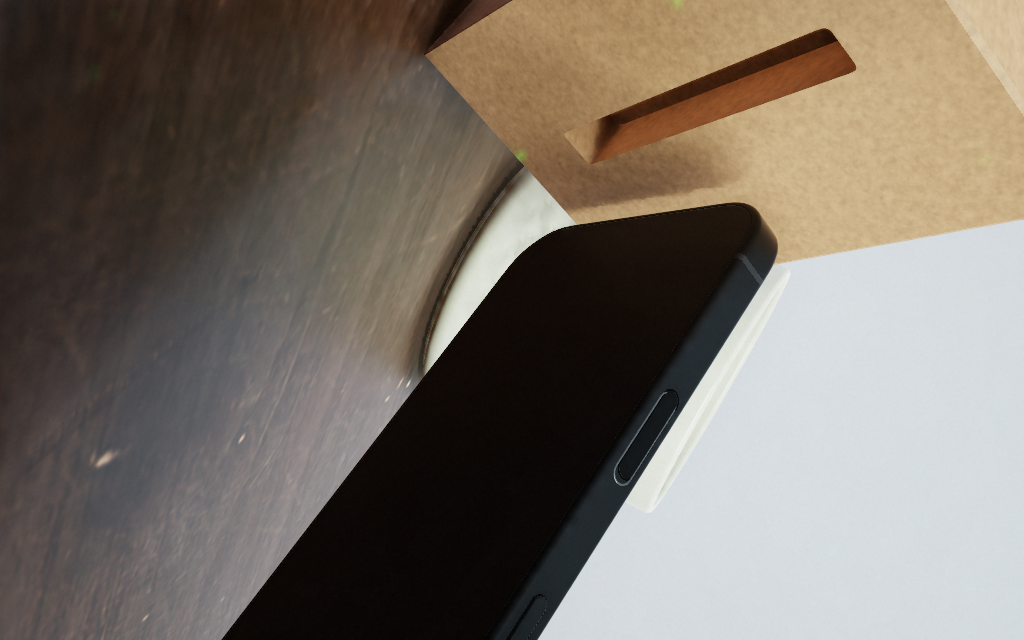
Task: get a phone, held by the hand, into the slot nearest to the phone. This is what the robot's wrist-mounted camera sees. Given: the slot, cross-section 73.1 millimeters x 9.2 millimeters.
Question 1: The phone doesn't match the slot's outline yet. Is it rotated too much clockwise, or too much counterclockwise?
It's rotated too much clockwise.

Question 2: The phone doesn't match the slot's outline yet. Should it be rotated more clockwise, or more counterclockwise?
It should be rotated more counterclockwise.

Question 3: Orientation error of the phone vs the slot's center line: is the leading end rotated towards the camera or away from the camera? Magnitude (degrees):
0 degrees

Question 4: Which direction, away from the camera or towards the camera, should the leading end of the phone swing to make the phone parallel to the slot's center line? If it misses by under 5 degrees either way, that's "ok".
ok

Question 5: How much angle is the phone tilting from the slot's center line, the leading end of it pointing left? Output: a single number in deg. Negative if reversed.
0

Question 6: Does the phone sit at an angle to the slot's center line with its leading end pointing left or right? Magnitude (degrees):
0 degrees

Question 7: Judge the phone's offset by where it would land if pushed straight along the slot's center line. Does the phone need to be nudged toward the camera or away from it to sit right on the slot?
Toward it
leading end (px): [653, 226]
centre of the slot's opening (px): [690, 106]
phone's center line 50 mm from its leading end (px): [521, 413]
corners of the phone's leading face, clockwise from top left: [554, 225], [751, 195], [773, 226], [574, 250]

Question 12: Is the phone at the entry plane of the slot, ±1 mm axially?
no
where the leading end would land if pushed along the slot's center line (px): [673, 197]
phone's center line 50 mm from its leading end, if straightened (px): [521, 413]
